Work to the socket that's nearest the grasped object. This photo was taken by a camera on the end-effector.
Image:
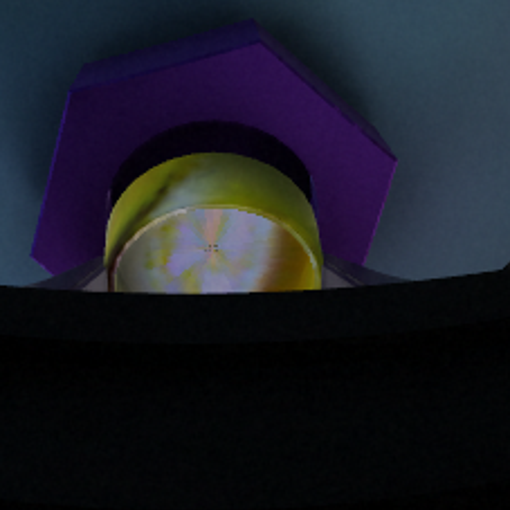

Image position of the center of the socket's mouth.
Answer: [212, 217]
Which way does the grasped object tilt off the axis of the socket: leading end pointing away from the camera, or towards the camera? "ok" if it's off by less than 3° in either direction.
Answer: towards
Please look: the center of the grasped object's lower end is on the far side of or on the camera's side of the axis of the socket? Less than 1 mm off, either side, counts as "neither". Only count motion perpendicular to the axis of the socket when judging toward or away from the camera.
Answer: far side
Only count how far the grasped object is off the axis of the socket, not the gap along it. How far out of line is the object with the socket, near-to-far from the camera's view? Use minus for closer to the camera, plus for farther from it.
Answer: +3 mm
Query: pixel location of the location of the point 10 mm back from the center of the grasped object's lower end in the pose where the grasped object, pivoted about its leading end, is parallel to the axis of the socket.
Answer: [213, 265]
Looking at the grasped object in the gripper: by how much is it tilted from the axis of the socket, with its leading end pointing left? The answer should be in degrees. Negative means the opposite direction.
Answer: 0
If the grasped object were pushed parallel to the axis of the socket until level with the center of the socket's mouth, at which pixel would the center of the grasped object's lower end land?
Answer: [211, 232]
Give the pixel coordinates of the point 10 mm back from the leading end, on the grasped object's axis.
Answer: [213, 268]
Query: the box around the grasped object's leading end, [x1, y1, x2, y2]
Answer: [107, 150, 316, 322]
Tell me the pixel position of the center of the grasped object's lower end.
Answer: [212, 241]
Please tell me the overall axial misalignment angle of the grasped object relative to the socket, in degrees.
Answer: 4
